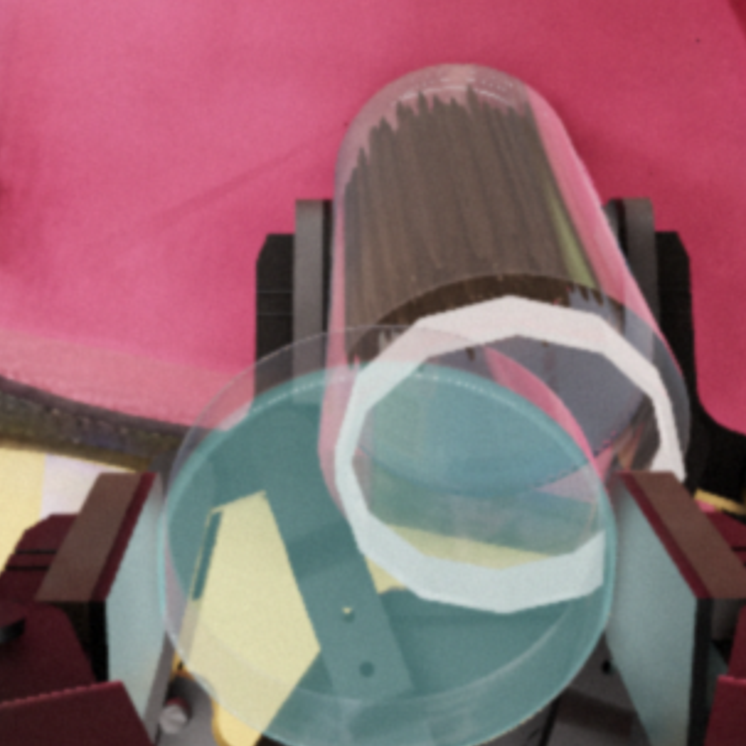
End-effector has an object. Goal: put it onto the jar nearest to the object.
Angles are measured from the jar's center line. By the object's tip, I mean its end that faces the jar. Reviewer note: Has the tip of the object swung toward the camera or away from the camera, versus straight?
The tip has swung 5.7° away from the camera.
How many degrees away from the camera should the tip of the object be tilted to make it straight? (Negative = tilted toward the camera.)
-5.7°
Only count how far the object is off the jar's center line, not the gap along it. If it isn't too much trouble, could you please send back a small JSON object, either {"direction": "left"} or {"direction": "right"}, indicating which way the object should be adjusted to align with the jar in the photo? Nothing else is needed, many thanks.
{"direction": "right"}
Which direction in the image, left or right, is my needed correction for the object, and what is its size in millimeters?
Right, 17.2 mm
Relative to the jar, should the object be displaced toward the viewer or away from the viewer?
Away from the viewer
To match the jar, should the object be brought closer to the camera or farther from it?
Farther
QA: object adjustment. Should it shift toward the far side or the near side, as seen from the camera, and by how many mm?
Far side, 7.3 mm
